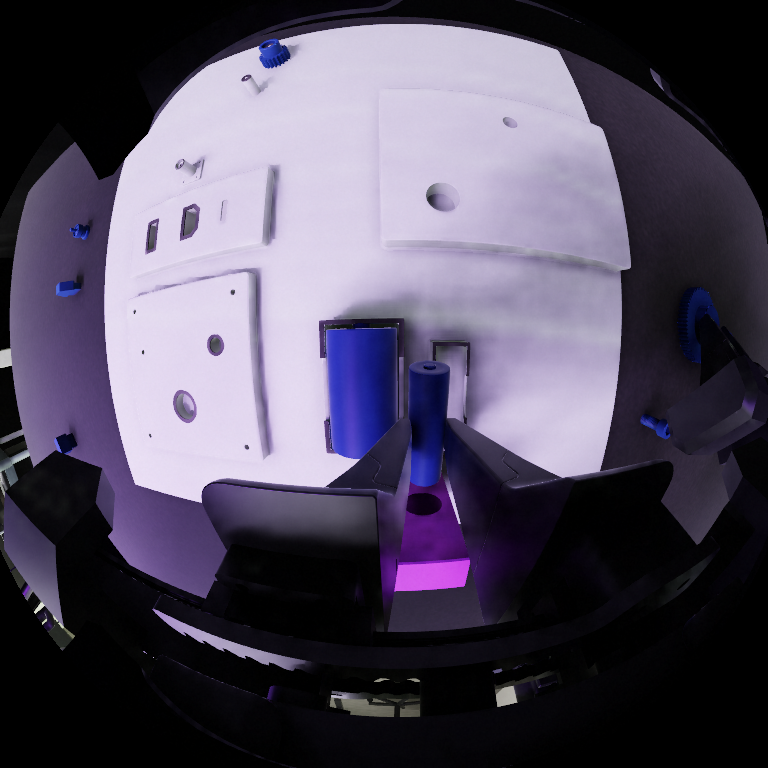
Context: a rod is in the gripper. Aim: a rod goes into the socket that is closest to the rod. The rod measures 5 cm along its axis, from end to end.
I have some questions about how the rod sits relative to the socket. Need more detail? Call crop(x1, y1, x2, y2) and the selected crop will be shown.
crop(290, 350, 530, 590)
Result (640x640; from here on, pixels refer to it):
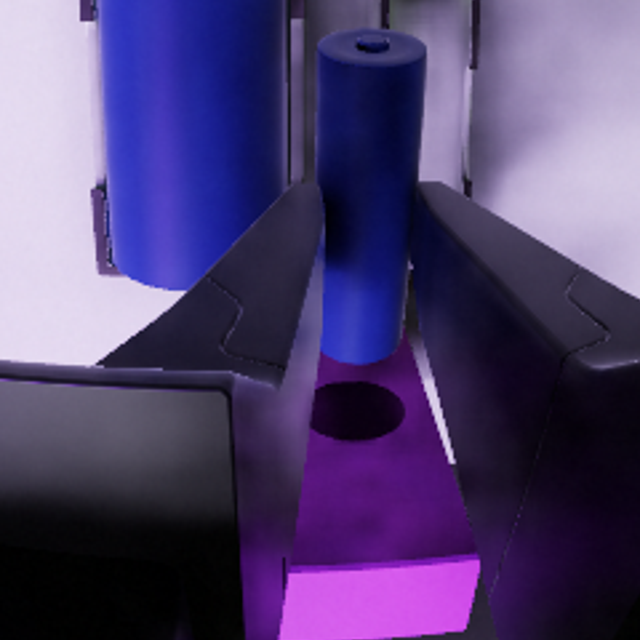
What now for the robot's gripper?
Swing the rod's rear end 12.1° away from the camera, pivoting on its leading end. Shift the rod 7.5 mm away from the camera. Then slide it straight in.
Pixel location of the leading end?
[356, 335]
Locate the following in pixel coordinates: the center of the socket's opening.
[352, 409]
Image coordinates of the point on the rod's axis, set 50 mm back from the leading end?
[372, 42]
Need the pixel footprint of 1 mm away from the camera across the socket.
3.1
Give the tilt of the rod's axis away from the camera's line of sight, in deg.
48.1°
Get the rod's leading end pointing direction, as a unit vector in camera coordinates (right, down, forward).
[0.02, 0.91, 0.40]
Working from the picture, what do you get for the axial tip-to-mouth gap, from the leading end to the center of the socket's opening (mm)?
20.1 mm
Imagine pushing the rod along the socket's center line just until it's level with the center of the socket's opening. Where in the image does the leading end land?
[352, 433]
